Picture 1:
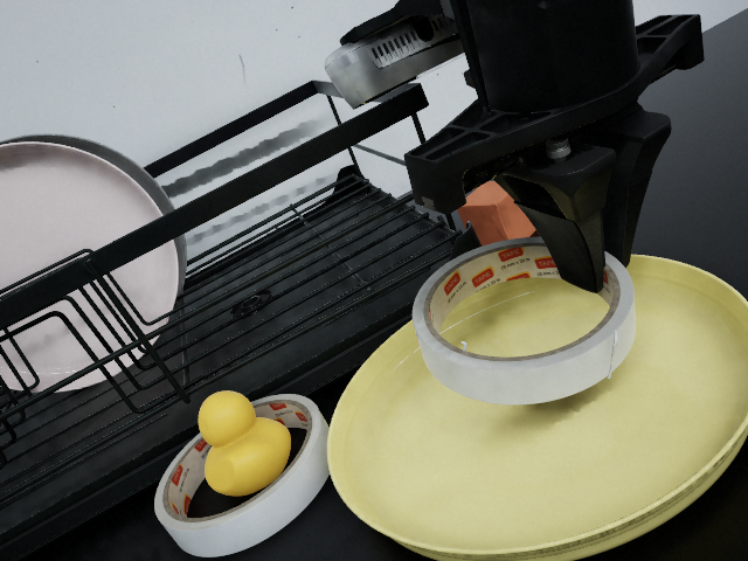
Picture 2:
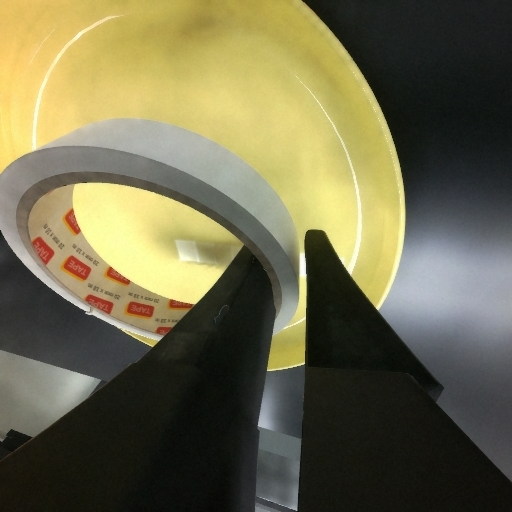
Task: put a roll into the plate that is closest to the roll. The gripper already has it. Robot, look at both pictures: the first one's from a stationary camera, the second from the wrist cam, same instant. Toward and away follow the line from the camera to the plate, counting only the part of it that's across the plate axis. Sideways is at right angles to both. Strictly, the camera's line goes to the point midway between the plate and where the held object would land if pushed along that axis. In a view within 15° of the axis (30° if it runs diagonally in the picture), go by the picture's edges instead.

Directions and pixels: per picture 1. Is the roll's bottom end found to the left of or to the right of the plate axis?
right

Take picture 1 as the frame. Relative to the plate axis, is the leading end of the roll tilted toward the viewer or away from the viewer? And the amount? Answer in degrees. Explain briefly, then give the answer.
Leading end at (525, 329)
20 mm back along its center line: (518, 293)
If it were straight, that would be at (510, 292)
The difference has a component of 3.3 px toward the viewer
At about 1.14 px/mm, that's 3.3 / 1.14 = 2.9 mm
Its back end leans asin(2.9 / 20) = 8° that way, so its leading end points away from the viewer
So: away, 8°

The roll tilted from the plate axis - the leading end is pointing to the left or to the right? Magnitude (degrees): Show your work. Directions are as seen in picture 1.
Leading end at (525, 329)
20 mm back along its center line: (518, 293)
If it were straight, that would be at (510, 292)
The difference has a component of 7.6 px to the right
At about 2.41 px/mm, that's 7.6 / 2.41 = 3.2 mm
Its back end leans asin(3.2 / 20) = 9° that way, so its leading end points to the left
So: left, 9°

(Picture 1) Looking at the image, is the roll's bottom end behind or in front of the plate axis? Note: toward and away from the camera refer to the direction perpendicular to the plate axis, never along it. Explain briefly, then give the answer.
Picture 1: leading end at (525, 329), plate at (521, 370)
Picture 2: leading end at (179, 252), plate at (172, 254)
Let g be the gap along the axis, d the offset away from picture 1's camera, and s the offset to the right in picture 1
s ≈ 8.0 mm
In picture 1 it looks 15.6 mm out along the axis: 0.82 g + 0.57 d - 0.01 s = 15.6
In picture 2 it looks -2.2 mm out along the axis: 0.75 g - 0.59 d - 0.3 s = -2.2
Solving: g = 10.3 mm, d = 12.7 mm
So: behind
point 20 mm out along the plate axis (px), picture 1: (505, 333)
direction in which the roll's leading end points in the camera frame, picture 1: [0.25, 0.80, 0.54]
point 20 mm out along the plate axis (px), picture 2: (145, 282)
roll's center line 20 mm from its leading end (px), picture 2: (157, 295)
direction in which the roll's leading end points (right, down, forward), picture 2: [0.14, -0.71, 0.69]
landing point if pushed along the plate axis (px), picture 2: (191, 239)
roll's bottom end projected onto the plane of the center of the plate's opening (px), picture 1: (532, 348)

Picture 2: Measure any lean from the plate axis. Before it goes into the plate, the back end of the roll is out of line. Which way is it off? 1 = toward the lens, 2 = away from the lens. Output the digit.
2

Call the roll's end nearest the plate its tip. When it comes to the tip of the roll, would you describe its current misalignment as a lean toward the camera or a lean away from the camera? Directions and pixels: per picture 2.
Toward

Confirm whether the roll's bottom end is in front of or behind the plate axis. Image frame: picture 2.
in front
